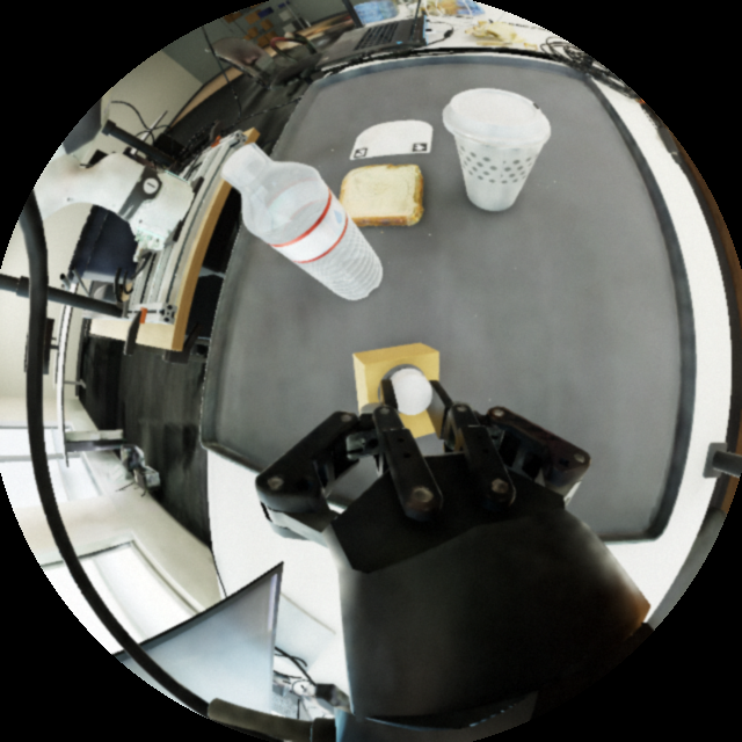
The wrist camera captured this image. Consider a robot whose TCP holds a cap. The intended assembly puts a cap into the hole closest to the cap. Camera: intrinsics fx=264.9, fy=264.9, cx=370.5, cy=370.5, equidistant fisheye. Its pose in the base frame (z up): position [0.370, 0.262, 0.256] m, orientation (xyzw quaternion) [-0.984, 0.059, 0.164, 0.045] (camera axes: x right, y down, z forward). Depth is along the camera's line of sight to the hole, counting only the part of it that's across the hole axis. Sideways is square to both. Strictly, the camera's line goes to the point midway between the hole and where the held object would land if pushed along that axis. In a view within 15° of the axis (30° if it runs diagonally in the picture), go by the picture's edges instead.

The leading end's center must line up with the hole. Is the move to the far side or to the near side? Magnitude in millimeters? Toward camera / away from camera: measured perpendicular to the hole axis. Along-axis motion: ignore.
Far side, 7.2 mm
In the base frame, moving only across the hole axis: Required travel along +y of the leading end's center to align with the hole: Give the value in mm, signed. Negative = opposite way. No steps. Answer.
-6.1
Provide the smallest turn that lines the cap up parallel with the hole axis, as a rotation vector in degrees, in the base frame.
[9, 14, 1]
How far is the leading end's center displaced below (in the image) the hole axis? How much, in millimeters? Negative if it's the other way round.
-2.6
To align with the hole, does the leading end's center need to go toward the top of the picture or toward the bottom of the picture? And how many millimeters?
Down, 2.6 mm
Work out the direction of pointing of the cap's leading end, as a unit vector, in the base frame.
[-0.33, 0.31, -0.89]
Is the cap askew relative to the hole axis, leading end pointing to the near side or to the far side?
Far side
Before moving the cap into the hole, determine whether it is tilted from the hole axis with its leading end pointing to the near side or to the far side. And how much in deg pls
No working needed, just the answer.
Far side, 16°
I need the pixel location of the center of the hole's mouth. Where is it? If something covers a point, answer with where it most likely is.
(403, 389)
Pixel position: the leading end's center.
(407, 388)
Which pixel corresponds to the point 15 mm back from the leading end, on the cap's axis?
(412, 395)
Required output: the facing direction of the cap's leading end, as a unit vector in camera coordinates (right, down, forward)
[-0.05, -0.20, 0.98]
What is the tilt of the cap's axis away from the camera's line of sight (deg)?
19°
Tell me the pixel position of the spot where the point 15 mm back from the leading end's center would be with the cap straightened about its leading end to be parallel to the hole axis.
(418, 397)
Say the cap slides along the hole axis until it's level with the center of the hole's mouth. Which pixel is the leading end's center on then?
(399, 381)
